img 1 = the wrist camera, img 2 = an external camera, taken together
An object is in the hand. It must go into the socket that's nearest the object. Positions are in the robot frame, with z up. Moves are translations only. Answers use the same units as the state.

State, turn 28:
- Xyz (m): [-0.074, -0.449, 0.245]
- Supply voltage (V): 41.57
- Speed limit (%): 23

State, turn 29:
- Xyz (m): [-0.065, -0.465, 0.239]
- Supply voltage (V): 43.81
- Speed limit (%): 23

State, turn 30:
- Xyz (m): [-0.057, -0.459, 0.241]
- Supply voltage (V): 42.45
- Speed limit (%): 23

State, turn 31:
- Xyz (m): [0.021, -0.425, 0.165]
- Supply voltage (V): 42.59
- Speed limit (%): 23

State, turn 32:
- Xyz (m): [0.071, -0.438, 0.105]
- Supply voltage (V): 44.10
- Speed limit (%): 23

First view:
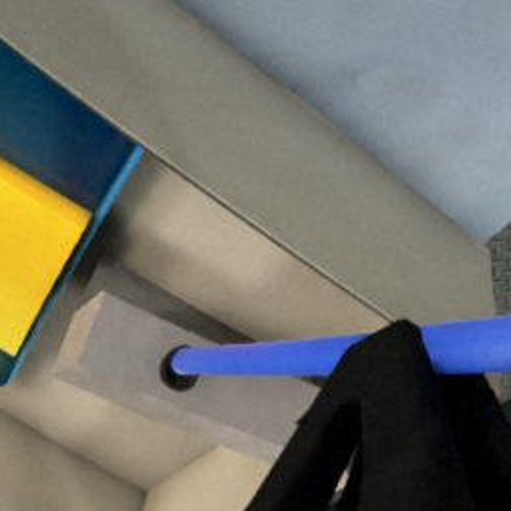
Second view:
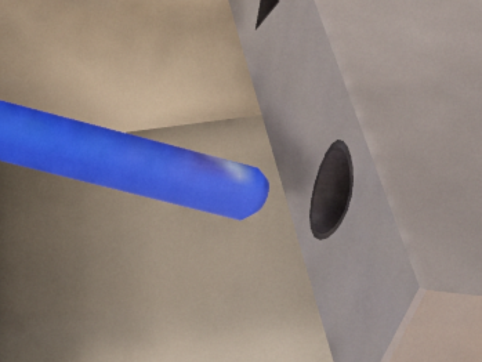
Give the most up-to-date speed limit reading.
23%
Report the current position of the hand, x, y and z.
[0.071, -0.438, 0.105]
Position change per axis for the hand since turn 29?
[0.136, 0.027, -0.134]
